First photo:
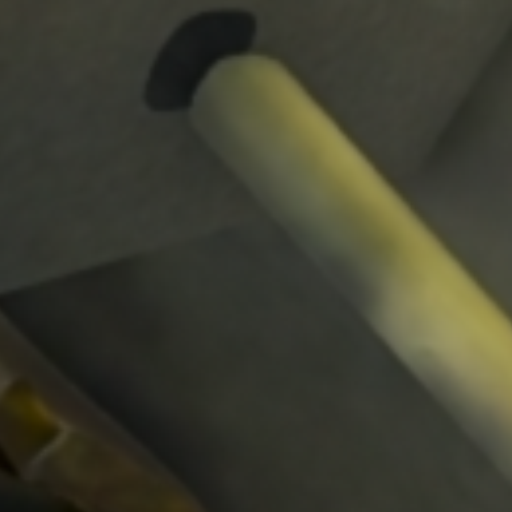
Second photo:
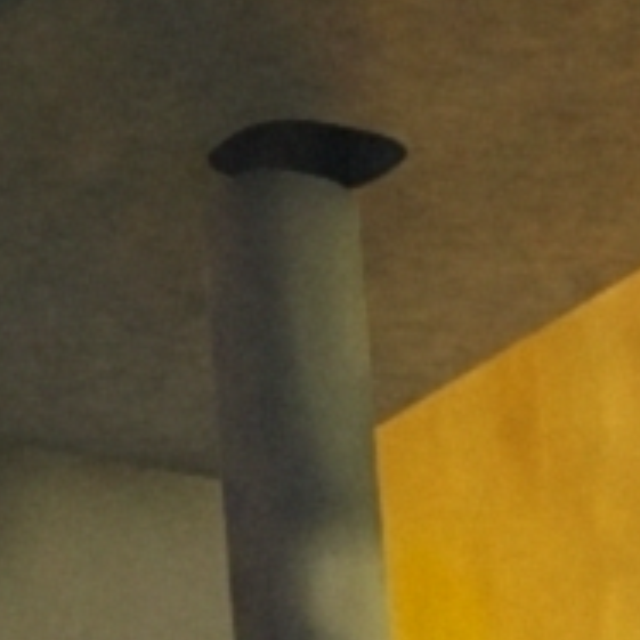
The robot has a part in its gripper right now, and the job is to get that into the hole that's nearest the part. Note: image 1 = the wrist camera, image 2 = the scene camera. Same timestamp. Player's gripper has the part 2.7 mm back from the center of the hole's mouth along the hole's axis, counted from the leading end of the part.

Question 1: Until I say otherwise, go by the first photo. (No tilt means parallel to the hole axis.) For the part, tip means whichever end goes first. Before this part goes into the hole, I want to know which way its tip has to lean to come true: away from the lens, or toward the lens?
Toward the lens
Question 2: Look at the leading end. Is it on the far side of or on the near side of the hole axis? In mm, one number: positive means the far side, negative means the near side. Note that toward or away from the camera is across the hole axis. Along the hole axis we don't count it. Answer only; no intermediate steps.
2.4
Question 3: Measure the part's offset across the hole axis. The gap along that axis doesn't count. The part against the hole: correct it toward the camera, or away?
toward the camera
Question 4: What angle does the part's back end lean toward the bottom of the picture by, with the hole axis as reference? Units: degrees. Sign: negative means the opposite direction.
5.4
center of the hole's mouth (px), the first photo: [202, 61]
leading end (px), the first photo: [230, 87]
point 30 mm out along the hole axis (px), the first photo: [414, 253]
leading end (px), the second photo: [278, 196]
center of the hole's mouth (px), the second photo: [307, 156]
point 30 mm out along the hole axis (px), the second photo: [314, 545]
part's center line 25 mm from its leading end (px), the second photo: [301, 502]
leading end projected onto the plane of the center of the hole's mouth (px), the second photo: [277, 161]
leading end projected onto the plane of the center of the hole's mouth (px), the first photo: [211, 69]
